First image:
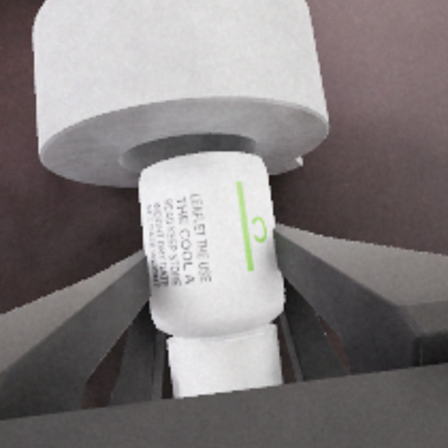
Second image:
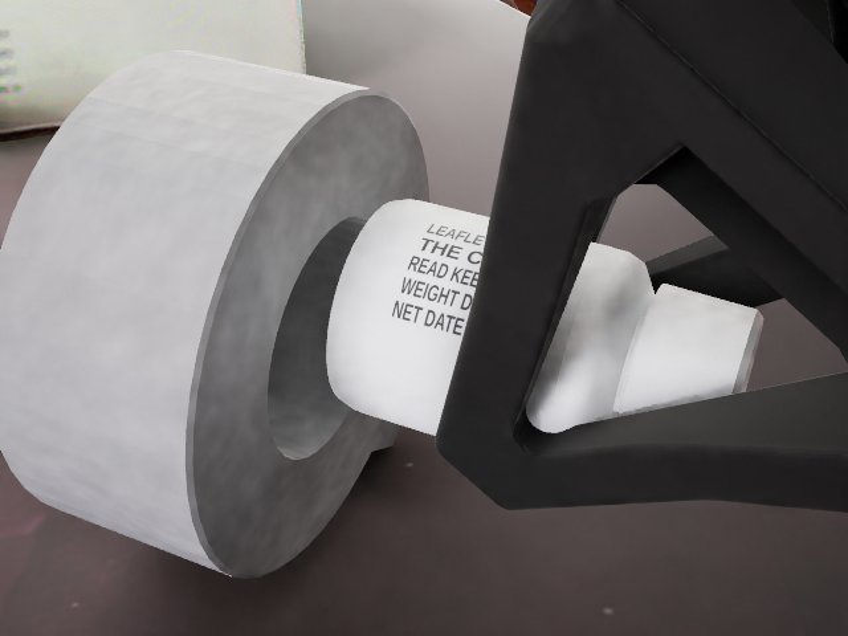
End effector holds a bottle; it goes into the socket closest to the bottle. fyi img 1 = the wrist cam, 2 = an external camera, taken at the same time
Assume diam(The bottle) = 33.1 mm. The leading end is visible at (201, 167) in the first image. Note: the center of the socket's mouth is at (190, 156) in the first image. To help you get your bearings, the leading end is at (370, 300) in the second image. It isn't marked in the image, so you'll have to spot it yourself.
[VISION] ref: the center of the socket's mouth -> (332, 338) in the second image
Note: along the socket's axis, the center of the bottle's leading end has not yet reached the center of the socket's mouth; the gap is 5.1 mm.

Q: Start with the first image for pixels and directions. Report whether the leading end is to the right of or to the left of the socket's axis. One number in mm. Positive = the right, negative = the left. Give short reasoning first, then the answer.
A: Leading end at (201, 167), socket at (190, 156)
Gap along the axis ≈ 5.1 mm
Pushed straight in, it lands at (199, 148)
Its miss has a component of 10.5 px to the right
Scale that way ≈ 3.67 px/mm
Offset = 10.5 / 3.67 = 2.9 mm
Answer: 2.9
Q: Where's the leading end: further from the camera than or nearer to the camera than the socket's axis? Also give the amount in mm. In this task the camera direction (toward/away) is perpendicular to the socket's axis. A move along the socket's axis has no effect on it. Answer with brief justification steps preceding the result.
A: The first image: leading end at (201, 167), socket at (190, 156)
The second image: leading end at (370, 300), socket at (332, 338)
Let g be the gap along the axis, d the offset away from the first image's camera, and s the offset to the right in the first image
s ≈ 2.9 mm
In the first image it looks 3.0 mm out along the axis: 0.96 g + 0.27 d = 3.0
In the second image it looks -7.2 mm across the axis (down is positive): 0.79 d - 0.62 s = -7.2
Solving: g = 5.0 mm, d = -6.8 mm
Answer: 6.8 mm nearer
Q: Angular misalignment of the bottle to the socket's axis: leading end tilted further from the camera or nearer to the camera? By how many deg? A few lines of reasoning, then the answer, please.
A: Leading end at (201, 167)
50 mm back along its center line: (226, 366)
If it were straight, that would be at (225, 366)
The difference has a component of 0.0 px nearer to the camera
At about 0.99 px/mm, that's 0.0 / 0.99 = 0.0 mm
Its back end leans asin(0.0 / 50) = 0° that way
Answer: 0 deg
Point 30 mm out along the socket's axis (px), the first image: (202, 264)
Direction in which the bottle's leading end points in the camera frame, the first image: [-0.13, -0.98, 0.17]
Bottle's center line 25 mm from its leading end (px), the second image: (525, 343)
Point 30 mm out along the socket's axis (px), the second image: (513, 392)
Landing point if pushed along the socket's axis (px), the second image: (340, 292)
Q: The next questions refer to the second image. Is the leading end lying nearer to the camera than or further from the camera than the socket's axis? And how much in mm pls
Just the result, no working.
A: 1.8 mm nearer
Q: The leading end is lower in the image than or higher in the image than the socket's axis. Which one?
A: Higher
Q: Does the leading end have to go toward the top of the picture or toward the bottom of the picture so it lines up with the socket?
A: Down
